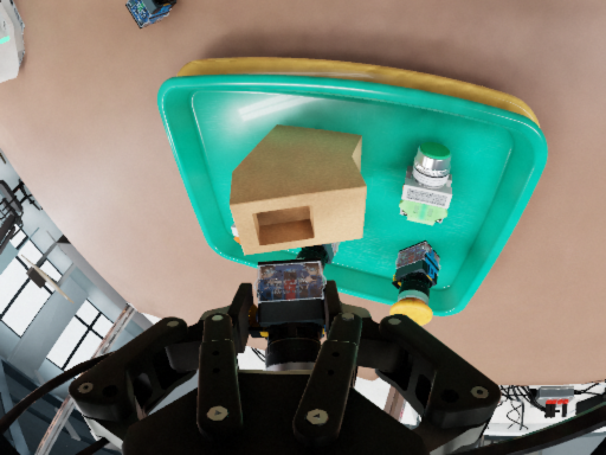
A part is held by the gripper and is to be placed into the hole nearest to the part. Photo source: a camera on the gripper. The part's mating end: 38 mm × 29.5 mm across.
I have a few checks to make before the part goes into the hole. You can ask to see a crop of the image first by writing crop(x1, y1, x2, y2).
crop(190, 110, 470, 390)
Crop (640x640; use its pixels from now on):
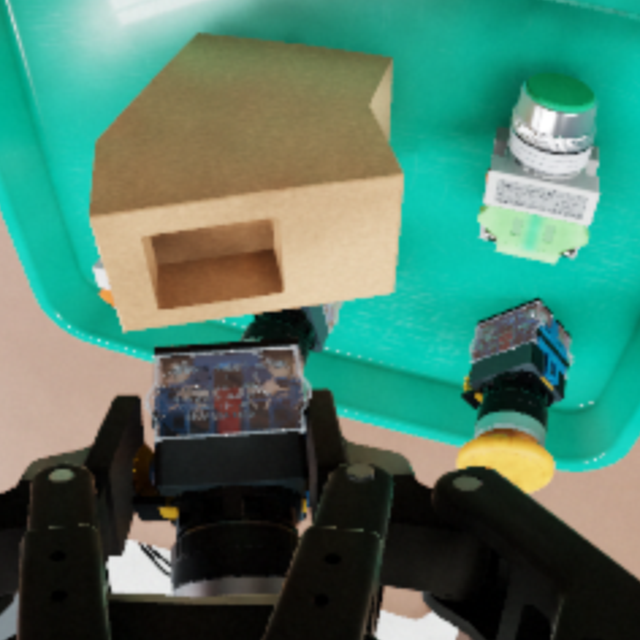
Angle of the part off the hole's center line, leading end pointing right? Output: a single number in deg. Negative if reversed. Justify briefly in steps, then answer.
Leading end at (230, 372)
50 mm back along its center line: (238, 563)
If it were straight, that would be at (255, 553)
The difference has a component of 18.0 px left
At about 4.62 px/mm, that's 18.0 / 4.62 = 3.9 mm
Its rear end leans asin(3.9 / 50) = 4° that way, so its leading end points right
Answer: +4
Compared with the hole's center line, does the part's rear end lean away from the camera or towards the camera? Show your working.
If it were straight, the part would be seen about 52° from end-on
It's seen about 59° from end-on
Its rear end leans 59 - 52 = 7° away from the camera, so its leading end points towards the camera
Answer: away
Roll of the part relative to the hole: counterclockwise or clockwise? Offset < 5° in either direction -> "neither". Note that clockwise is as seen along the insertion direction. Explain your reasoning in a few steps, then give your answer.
Across its leading end, its midline runs from (163, 377) to (297, 368)
Matched to the hole, that would run from (163, 377) to (297, 367)
So it's rolled about 1° clockwise
Answer: neither
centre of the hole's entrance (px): (216, 266)
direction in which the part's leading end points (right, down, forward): [-0.06, -0.77, 0.64]
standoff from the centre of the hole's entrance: 38.1 mm
